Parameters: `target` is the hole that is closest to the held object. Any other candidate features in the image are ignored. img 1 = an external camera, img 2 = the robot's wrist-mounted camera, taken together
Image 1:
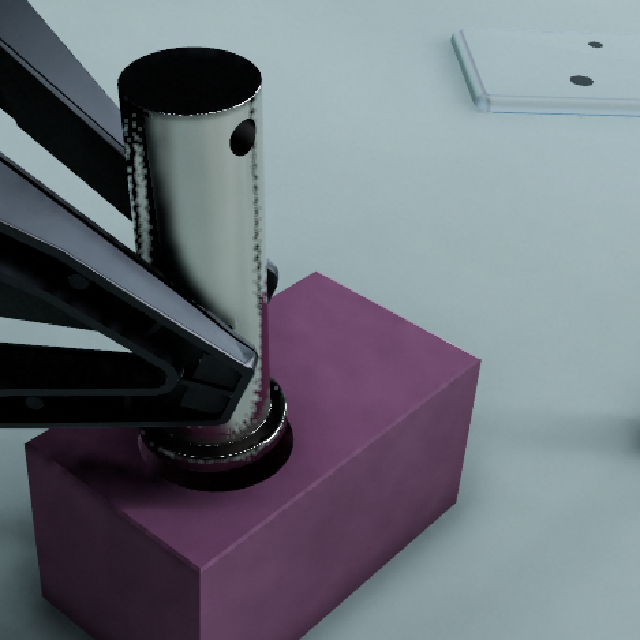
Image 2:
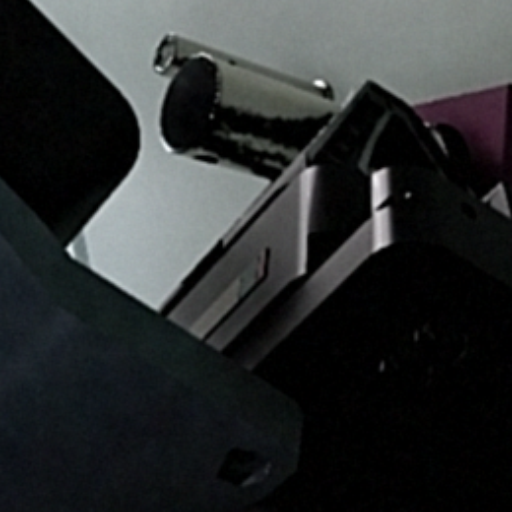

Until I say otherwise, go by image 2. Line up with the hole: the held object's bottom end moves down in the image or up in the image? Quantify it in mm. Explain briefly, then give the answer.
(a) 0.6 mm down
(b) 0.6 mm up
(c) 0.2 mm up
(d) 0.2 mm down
Leading end at (418, 177), hole at (429, 177)
Gap along the axis ≈ 3.7 mm
Pushed straight in, it lands at (429, 180)
Its miss has a component of 2.7 px down in the image
Scale that way ≈ 4.23 px/mm
Offset = 2.7 / 4.23 = 0.6 mm
So: b
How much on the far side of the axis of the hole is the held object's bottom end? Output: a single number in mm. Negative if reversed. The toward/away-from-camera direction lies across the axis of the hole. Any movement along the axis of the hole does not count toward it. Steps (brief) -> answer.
Image 2: leading end at (418, 177), hole at (429, 177)
Image 1: leading end at (213, 420), hole at (216, 437)
Let g be the gap along the axis, d the offset away from image 2's camera, and s the offset downward in image 2
s ≈ 0.6 mm
In image 2 it looks 2.6 mm out along the axis: 0.75 g + 0.66 d = 2.6
In image 1 it looks -0.6 mm across the axis (right is positive): 0.88 d - 0.48 s = -0.6
Solving: g = 3.8 mm, d = -0.4 mm
So: -0.4
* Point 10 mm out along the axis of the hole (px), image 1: (216, 393)
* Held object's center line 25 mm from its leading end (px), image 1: (205, 305)
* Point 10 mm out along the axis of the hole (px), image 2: (398, 168)
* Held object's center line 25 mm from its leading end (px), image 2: (339, 151)
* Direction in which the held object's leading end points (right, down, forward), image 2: [0.72, 0.29, 0.62]
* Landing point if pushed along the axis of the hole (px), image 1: (213, 436)
